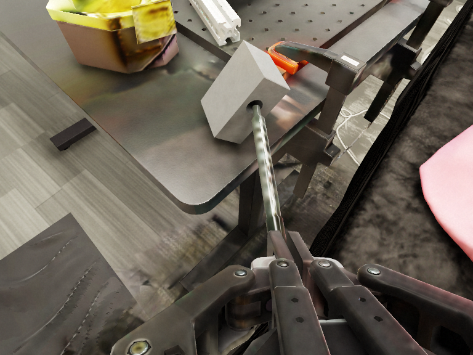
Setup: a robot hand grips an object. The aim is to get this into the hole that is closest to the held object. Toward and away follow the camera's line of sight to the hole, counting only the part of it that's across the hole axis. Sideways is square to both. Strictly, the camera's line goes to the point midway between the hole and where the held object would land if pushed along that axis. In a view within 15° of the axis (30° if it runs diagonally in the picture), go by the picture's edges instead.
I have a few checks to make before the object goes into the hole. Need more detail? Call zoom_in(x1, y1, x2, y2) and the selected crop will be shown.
zoom_in(210, 50, 310, 150)
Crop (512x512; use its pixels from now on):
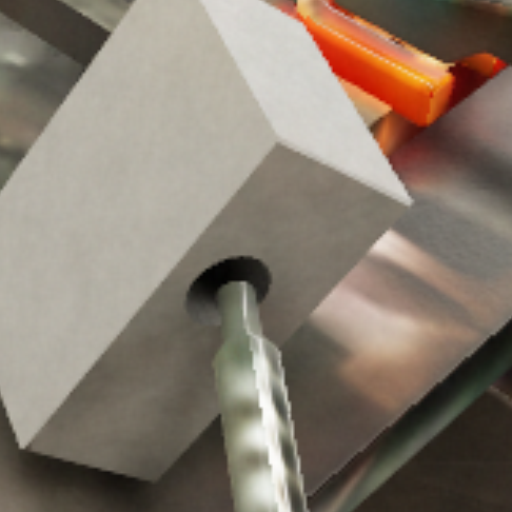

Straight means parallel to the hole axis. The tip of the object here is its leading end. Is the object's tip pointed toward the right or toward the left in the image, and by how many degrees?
Toward the right, 13°

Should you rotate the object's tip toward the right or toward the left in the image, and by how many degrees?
Toward the left, 13°
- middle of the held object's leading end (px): (235, 294)
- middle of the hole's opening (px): (228, 292)
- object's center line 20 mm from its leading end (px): (252, 396)
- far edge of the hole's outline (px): (241, 318)

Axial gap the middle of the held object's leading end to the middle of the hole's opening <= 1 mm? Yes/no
yes
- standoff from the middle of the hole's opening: 1 mm
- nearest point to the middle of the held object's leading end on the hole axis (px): (229, 296)
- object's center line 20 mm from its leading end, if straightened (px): (282, 387)
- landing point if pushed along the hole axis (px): (233, 290)
